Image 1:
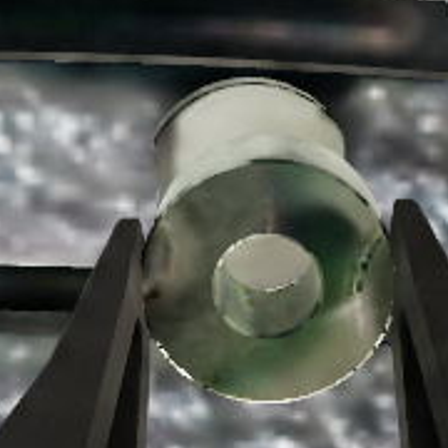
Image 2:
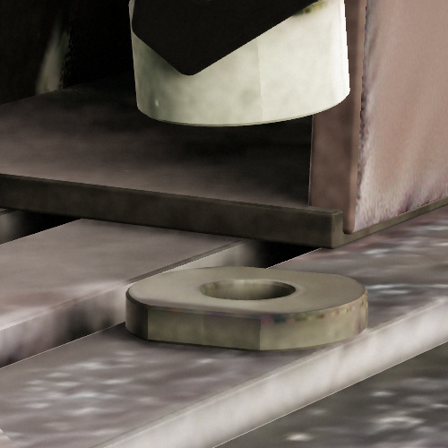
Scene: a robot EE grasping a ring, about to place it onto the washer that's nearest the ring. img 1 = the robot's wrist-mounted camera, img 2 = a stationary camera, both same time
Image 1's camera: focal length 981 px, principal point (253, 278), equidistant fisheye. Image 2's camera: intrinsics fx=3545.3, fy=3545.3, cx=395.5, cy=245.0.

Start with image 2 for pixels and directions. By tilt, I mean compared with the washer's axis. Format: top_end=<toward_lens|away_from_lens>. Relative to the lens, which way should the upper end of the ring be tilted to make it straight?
top_end=away_from_lens
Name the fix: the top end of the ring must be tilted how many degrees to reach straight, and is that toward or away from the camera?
5 degrees away from the camera
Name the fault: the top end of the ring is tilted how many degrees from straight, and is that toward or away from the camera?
5 degrees toward the camera
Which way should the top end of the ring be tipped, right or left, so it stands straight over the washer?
It should be tipped right.
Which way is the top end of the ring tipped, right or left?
It's tipped left.
